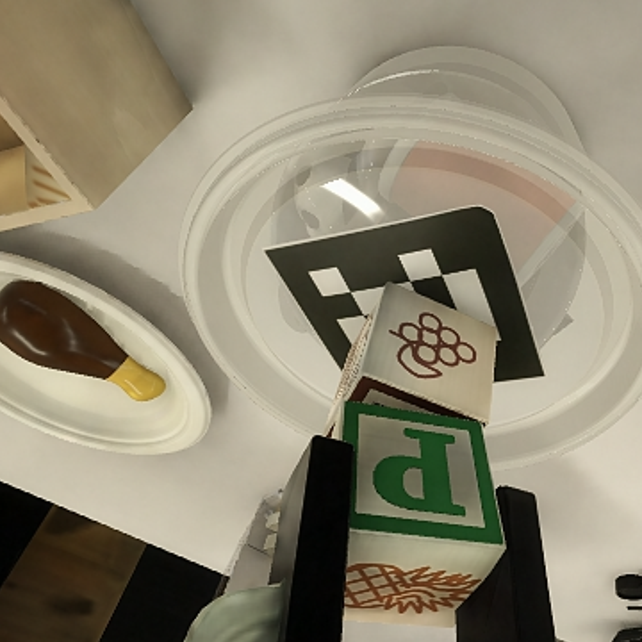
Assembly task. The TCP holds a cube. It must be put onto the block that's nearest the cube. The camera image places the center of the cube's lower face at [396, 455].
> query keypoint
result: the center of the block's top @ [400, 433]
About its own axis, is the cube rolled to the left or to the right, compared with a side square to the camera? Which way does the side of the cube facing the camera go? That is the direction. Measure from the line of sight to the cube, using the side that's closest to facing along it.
right
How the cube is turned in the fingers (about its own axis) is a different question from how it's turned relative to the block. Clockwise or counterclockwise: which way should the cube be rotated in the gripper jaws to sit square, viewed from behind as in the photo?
Clockwise
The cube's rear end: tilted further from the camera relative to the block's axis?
no
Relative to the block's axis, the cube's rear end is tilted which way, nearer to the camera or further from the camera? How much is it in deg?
10 deg nearer
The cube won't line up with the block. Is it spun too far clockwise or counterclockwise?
It's spun 8° too far counterclockwise.
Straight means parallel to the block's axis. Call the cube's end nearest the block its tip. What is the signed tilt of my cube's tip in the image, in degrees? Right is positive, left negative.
-11°
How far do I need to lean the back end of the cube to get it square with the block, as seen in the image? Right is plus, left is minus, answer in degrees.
-11°
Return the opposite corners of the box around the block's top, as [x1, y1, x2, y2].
[319, 372, 491, 483]
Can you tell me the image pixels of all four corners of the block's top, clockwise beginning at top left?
[359, 372], [491, 424], [432, 483], [319, 442]
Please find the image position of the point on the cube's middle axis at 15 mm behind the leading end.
[398, 515]
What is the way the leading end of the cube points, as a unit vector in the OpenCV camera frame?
[-0.07, -0.63, 0.77]
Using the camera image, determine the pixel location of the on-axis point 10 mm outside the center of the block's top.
[392, 472]
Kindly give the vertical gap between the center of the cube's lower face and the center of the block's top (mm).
6
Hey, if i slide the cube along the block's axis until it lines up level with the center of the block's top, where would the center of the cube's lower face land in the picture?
[400, 434]
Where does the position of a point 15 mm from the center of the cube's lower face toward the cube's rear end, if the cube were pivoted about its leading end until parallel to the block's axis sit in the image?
[382, 520]
